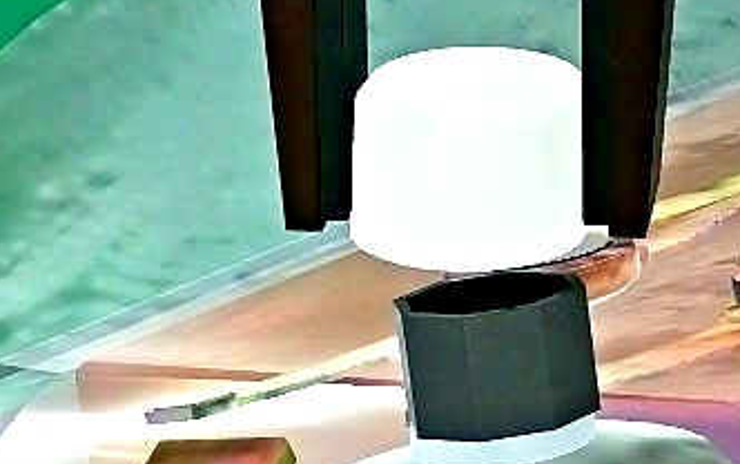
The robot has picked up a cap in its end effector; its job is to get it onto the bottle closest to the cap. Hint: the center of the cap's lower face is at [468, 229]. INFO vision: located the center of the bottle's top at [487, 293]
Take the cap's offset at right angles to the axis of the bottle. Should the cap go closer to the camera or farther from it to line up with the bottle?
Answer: Closer
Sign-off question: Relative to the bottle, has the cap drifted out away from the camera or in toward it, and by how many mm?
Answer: Out away from the camera, 4 mm
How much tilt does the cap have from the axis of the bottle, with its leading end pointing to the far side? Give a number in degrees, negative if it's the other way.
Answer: 9
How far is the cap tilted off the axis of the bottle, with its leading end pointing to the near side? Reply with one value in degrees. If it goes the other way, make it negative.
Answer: -9
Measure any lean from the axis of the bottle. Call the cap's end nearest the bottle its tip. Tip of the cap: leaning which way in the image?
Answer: Left
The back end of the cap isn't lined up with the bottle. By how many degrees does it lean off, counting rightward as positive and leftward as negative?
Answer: +7°
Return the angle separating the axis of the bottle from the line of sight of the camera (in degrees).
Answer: 78 deg
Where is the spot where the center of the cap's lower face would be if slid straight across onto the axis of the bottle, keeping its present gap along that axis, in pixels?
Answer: [479, 235]
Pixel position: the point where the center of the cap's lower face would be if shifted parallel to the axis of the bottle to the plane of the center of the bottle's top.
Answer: [475, 287]
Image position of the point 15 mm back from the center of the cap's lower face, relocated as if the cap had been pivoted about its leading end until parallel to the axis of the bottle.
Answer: [451, 104]
